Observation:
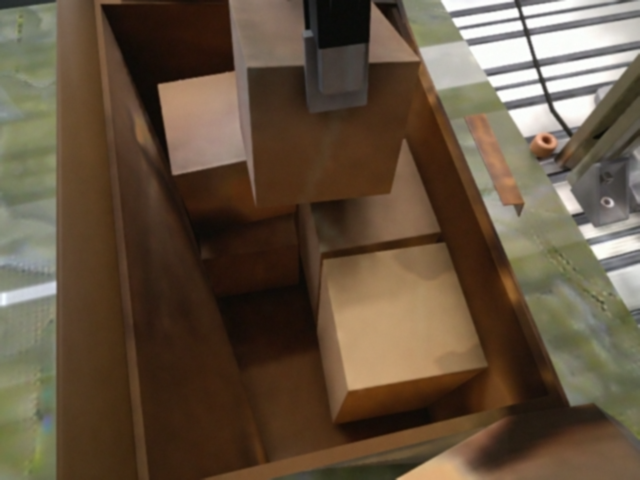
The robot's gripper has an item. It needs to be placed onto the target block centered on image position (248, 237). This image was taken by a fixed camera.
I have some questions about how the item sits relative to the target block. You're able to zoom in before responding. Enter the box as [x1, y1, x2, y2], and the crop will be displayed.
[180, 0, 560, 380]
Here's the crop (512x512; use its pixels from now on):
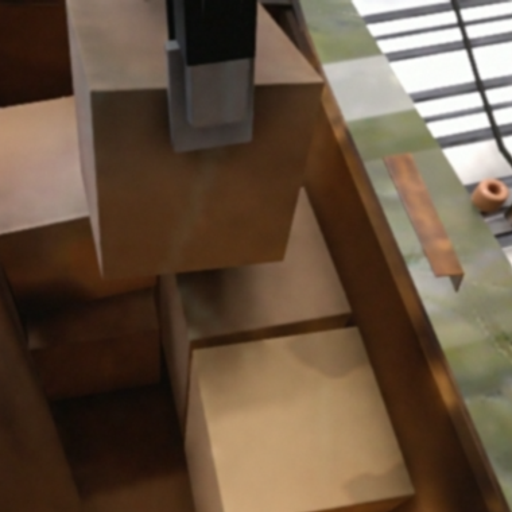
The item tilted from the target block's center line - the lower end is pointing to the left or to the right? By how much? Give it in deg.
Left, 5 deg
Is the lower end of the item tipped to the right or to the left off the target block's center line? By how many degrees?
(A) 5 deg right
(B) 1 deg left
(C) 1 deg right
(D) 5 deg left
D
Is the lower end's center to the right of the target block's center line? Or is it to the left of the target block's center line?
Right
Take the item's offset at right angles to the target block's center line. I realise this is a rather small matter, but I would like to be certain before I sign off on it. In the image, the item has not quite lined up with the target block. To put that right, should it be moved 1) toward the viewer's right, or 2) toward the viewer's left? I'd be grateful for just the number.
2
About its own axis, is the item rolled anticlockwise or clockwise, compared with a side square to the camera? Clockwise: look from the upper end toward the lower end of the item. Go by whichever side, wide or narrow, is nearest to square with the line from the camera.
Anticlockwise
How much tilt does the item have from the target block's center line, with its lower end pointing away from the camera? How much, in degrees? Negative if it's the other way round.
-15
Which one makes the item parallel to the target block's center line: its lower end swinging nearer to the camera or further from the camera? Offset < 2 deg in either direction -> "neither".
Further
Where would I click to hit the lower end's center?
x=176, y=214
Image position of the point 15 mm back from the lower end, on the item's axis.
x=179, y=175
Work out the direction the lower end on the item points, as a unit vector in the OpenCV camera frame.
[-0.08, 0.69, 0.72]
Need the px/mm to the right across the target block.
2.4
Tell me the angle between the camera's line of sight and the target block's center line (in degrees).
30 deg
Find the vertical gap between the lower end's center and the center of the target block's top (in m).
0.0651 m
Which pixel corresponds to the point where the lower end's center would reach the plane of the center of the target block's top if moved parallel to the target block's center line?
x=174, y=312
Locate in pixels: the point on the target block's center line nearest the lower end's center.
x=71, y=222
